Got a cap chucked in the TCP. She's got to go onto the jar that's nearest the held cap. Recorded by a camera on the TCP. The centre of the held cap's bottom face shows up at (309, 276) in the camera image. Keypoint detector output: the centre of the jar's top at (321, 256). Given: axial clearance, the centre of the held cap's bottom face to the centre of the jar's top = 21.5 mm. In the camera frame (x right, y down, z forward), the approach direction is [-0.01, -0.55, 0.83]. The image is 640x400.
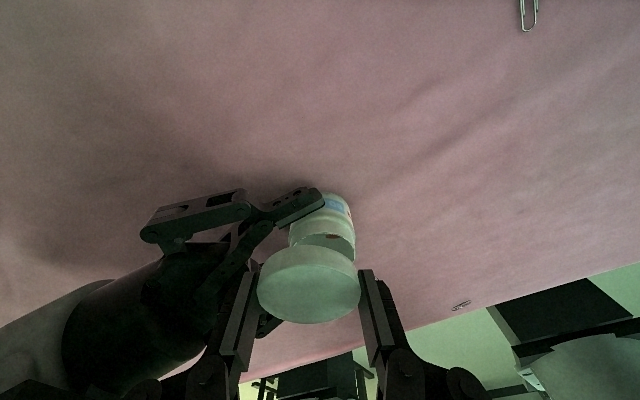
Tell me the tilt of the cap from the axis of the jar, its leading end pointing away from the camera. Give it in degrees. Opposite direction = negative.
0
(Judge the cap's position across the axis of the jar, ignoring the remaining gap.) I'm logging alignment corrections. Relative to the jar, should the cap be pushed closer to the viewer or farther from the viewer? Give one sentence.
It should be pushed farther from the viewer.
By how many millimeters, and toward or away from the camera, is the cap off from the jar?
7.9 mm toward the camera.
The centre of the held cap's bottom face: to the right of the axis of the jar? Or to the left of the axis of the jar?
left
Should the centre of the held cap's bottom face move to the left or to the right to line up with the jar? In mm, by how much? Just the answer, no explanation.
8.0 mm right
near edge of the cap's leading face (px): (308, 243)
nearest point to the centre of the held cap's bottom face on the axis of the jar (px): (322, 285)
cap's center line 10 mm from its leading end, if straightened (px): (308, 293)
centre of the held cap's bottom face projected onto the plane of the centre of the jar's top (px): (310, 248)
